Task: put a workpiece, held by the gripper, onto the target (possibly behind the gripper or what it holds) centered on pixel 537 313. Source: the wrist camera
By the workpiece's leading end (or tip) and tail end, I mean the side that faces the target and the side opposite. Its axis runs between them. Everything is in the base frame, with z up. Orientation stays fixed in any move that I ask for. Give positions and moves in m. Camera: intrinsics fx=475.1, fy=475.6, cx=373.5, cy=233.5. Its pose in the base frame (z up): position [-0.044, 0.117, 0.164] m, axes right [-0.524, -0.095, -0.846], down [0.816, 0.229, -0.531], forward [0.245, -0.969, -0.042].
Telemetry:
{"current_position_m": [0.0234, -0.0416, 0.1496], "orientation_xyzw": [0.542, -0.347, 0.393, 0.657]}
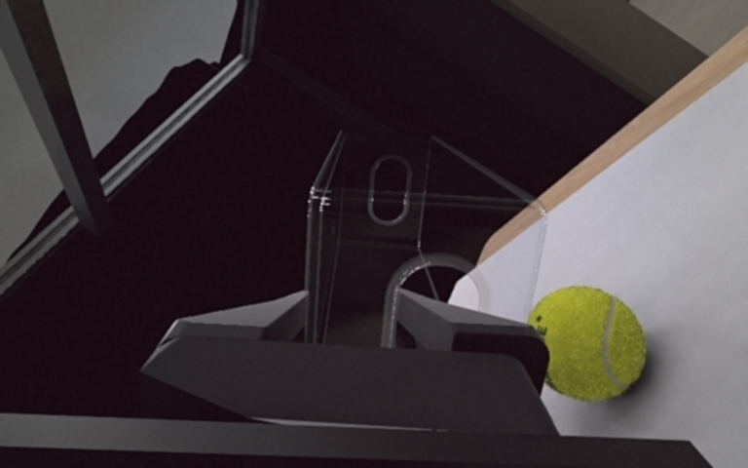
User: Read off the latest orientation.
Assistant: [0.542, -0.347, 0.393, 0.657]
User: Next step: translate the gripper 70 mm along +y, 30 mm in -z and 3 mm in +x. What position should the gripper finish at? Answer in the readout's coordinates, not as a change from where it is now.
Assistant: [0.0264, 0.0284, 0.1196]
